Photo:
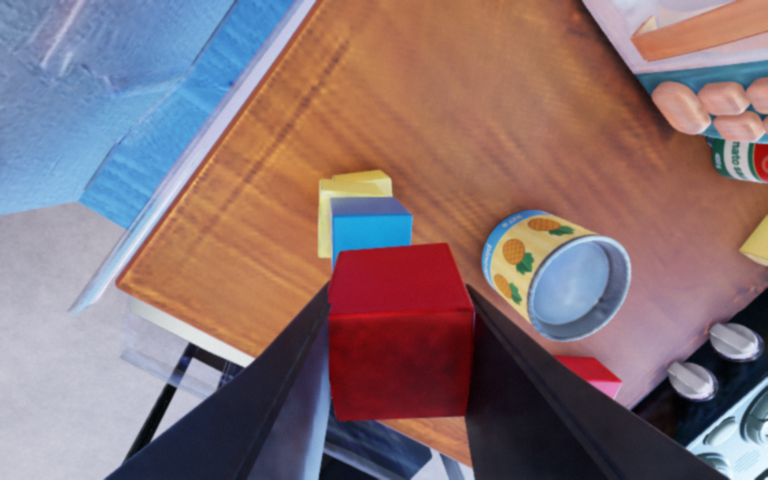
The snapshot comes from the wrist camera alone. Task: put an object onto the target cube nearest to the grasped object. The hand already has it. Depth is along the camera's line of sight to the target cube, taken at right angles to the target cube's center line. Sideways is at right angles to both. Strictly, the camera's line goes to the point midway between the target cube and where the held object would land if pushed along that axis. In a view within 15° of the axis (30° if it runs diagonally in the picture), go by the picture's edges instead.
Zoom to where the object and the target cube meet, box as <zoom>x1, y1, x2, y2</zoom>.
<zoom>250, 170, 480, 400</zoom>
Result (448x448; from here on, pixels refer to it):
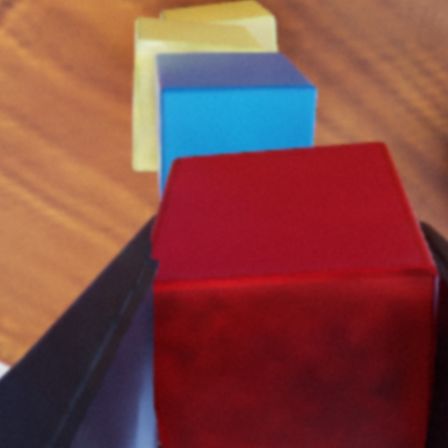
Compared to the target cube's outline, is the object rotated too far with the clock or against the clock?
against
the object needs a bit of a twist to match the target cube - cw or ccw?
cw
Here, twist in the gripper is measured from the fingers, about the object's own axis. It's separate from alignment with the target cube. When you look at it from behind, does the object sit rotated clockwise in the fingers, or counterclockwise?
counterclockwise
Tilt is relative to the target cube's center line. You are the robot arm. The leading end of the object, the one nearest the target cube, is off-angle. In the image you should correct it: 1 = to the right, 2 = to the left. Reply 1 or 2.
2
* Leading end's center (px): (284, 238)
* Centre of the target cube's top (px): (239, 162)
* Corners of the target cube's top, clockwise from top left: (159, 88), (318, 84), (309, 227), (162, 236)
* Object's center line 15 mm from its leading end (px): (288, 305)
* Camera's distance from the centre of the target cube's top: 12.5 cm
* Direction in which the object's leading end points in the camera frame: [0.00, -0.42, 0.91]
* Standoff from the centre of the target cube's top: 31 mm
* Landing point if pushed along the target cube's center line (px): (248, 159)
